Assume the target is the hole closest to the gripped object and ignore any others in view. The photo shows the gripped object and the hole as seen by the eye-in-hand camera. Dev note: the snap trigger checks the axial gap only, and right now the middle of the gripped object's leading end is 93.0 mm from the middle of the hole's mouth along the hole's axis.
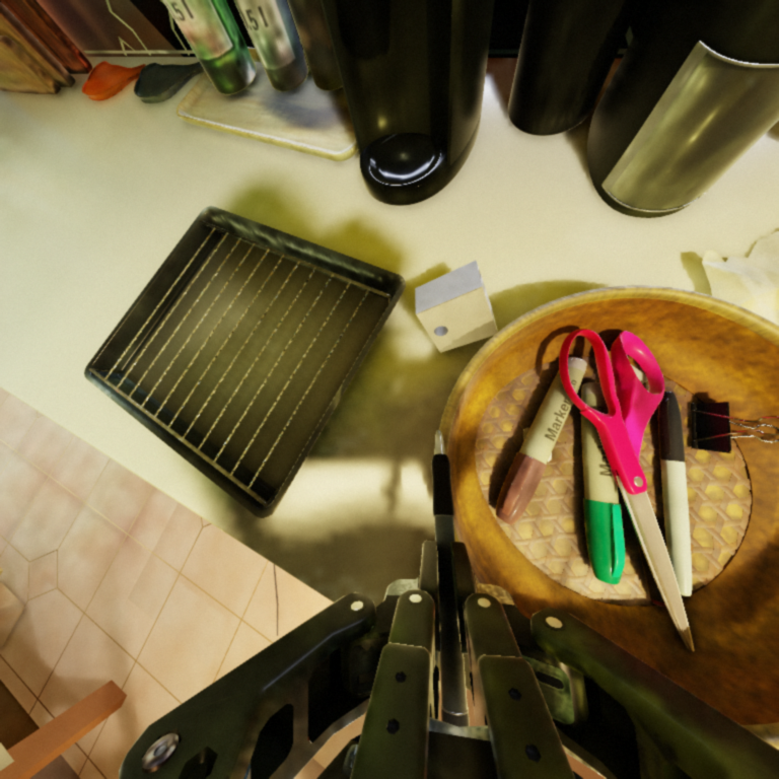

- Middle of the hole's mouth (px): (441, 331)
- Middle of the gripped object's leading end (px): (438, 430)
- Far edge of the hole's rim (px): (441, 335)
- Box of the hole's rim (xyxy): [434, 326, 448, 335]
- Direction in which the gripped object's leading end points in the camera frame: [0.04, -0.85, 0.53]
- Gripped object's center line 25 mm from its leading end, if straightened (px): (441, 471)
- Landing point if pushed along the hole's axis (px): (432, 324)
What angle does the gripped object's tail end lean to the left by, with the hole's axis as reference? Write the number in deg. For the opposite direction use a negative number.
0
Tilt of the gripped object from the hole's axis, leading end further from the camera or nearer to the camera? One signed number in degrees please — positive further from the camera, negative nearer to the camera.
-1
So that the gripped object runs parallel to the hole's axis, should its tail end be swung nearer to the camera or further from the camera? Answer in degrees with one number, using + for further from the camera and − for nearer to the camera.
-1
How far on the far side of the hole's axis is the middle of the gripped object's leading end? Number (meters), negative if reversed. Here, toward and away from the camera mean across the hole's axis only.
-0.0081
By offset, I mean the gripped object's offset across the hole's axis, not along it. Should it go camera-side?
No.
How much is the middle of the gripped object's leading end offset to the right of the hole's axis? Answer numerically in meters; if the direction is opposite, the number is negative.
-0.0069
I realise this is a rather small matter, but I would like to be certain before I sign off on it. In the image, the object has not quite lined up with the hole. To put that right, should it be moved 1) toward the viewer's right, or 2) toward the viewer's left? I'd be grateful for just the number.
1
